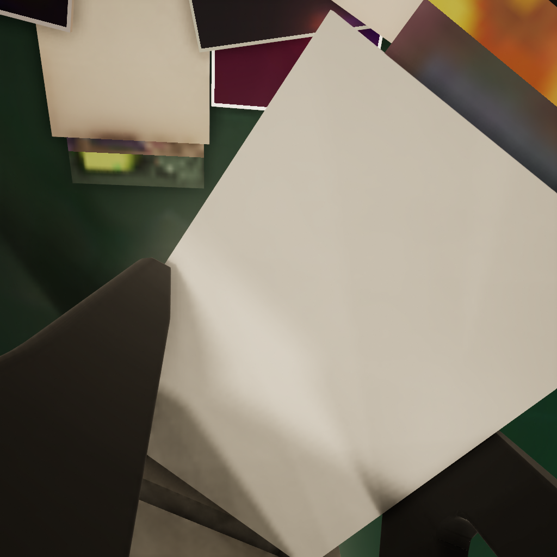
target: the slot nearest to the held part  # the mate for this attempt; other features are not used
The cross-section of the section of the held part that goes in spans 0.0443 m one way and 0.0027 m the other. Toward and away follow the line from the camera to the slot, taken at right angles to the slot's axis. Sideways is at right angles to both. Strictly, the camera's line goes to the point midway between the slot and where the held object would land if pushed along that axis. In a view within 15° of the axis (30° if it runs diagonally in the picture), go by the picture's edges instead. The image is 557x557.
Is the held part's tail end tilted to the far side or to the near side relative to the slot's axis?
Near side
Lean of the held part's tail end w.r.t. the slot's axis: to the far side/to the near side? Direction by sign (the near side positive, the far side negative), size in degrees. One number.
+7.7
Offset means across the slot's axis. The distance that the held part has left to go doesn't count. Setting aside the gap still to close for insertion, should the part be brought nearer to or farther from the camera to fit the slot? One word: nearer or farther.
farther
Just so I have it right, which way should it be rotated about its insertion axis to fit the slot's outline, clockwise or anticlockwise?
Anticlockwise
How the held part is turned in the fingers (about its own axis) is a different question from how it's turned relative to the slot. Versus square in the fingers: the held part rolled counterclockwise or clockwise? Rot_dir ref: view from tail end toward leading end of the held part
Clockwise
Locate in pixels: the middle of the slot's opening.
[189, 509]
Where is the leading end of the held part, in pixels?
[195, 481]
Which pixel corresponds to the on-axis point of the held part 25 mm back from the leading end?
[287, 387]
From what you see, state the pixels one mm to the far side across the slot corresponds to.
4.4
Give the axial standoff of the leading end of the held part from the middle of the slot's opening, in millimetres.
10.8
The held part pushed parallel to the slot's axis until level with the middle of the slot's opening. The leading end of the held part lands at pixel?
[158, 519]
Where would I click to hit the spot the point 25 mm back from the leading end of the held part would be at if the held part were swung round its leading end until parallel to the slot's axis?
[295, 377]
